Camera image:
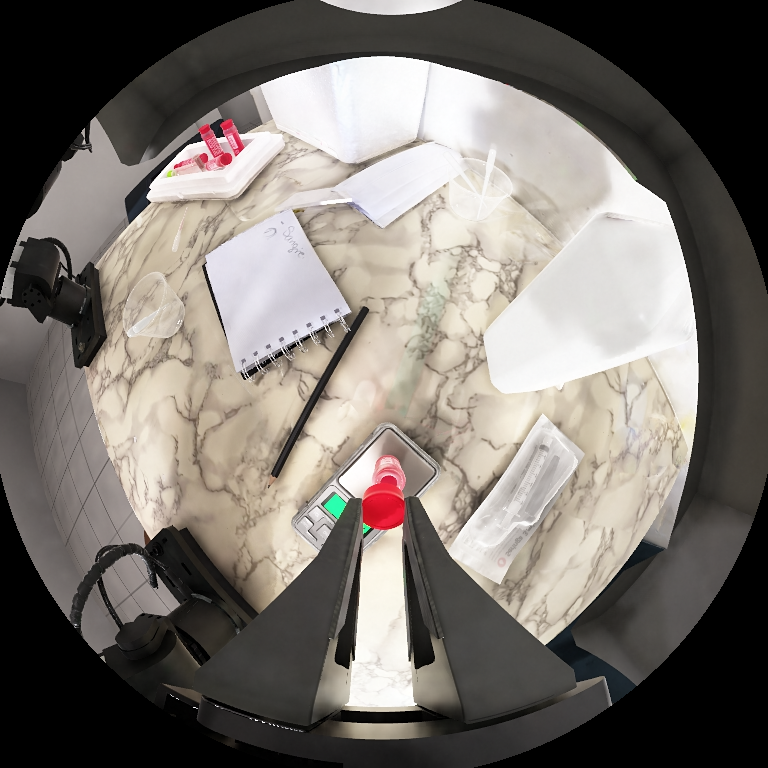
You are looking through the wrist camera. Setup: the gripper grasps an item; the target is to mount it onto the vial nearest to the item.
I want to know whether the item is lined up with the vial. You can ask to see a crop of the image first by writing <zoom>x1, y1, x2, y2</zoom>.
<zoom>350, 450, 450, 550</zoom>
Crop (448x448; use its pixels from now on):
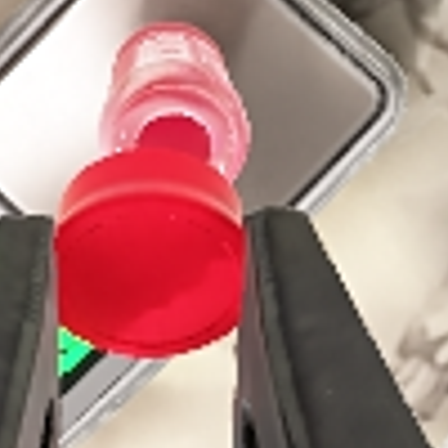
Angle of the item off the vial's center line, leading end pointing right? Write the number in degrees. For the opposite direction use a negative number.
0
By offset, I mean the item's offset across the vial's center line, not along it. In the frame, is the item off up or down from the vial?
up
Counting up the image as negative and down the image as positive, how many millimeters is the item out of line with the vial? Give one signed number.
-1.5 mm
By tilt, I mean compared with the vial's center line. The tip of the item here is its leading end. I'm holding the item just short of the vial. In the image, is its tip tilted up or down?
Up
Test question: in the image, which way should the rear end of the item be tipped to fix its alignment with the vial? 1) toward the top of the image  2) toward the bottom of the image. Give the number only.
1
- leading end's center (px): [149, 218]
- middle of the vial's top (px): [174, 153]
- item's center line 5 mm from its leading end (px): [149, 254]
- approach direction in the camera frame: [0.00, 0.16, 0.99]
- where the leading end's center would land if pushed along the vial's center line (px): [151, 140]
